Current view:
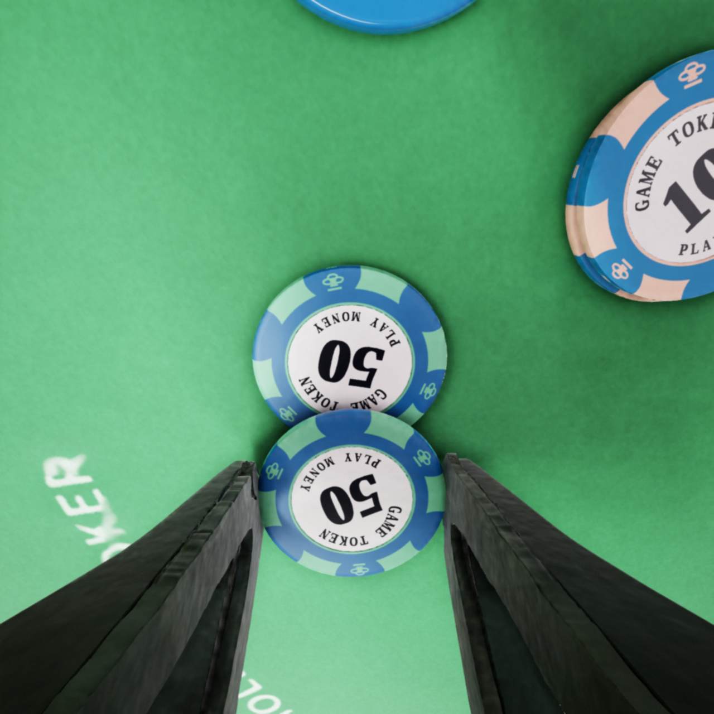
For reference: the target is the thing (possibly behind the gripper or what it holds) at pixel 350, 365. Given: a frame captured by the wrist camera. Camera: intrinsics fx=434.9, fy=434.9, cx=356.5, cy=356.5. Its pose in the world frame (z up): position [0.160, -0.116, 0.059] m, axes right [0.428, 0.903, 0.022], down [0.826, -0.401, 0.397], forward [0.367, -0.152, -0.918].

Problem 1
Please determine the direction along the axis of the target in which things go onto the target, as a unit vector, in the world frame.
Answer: [0.00, 0.00, -1.00]
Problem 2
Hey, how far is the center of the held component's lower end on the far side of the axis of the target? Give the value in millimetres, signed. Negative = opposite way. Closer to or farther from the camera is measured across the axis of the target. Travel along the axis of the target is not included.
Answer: 27.2
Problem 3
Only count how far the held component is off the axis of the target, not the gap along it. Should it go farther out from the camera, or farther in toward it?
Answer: Farther in toward the camera, 27.2 mm.
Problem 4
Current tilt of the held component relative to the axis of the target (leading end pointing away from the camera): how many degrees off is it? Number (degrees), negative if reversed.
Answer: 6
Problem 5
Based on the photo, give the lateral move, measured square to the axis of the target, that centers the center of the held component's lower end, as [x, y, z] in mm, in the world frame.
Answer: [-24.7, 11.5, 0.0]
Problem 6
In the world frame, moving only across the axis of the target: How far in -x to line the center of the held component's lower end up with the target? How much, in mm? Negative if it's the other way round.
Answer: 24.7
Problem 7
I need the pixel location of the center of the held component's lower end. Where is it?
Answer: (352, 492)
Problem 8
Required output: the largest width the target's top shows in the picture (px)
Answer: 197 px
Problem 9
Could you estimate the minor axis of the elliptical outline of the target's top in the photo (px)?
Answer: 179 px
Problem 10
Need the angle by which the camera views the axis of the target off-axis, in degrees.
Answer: 25°
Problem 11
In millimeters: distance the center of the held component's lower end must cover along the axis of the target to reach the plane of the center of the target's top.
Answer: 6.0 mm
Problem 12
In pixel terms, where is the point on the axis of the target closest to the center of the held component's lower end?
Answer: (350, 378)
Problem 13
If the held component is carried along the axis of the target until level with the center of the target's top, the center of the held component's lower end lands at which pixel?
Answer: (351, 474)
